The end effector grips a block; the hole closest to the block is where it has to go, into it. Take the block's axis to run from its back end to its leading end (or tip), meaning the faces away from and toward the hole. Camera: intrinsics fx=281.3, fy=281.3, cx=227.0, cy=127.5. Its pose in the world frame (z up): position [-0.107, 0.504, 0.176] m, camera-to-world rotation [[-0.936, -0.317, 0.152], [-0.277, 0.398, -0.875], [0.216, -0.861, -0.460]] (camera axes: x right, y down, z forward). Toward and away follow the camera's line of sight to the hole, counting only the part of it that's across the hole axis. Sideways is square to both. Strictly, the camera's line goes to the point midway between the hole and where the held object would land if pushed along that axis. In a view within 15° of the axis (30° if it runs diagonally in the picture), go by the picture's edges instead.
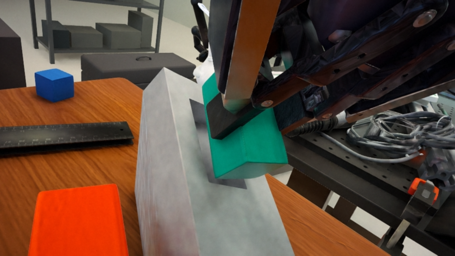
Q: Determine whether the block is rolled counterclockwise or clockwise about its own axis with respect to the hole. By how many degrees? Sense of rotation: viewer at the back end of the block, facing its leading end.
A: 4° counterclockwise
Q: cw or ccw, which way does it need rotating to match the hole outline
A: cw
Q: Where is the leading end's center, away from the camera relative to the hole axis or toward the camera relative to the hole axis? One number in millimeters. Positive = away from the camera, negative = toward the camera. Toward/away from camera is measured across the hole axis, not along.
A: -3
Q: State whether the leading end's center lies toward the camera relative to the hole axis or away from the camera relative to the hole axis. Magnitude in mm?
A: 3 mm toward
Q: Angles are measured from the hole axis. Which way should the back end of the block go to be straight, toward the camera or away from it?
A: Away from the camera, by 18°.
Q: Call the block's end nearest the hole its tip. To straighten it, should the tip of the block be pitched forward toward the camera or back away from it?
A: The tip should be pitched forward toward the camera.
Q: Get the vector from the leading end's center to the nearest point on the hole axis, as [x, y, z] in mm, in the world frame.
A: [-1.1, -2.7, -0.7]
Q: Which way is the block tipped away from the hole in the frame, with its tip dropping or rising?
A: rising
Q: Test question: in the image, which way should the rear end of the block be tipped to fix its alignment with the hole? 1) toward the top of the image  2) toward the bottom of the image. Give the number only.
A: 1
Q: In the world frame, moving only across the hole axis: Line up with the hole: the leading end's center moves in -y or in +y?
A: -y
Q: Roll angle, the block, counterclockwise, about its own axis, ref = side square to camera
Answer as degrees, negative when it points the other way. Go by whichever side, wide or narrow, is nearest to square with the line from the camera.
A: -34
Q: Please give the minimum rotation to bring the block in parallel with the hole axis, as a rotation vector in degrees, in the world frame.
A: [16, 0, 10]
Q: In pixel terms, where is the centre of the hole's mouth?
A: (216, 141)
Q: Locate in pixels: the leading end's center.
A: (227, 131)
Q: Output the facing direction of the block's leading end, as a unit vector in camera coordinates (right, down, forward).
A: [-0.55, 0.41, 0.72]
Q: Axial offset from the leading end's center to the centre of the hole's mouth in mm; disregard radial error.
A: 12 mm
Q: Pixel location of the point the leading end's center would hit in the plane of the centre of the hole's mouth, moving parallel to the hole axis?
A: (213, 142)
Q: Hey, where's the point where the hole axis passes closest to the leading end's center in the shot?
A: (229, 131)
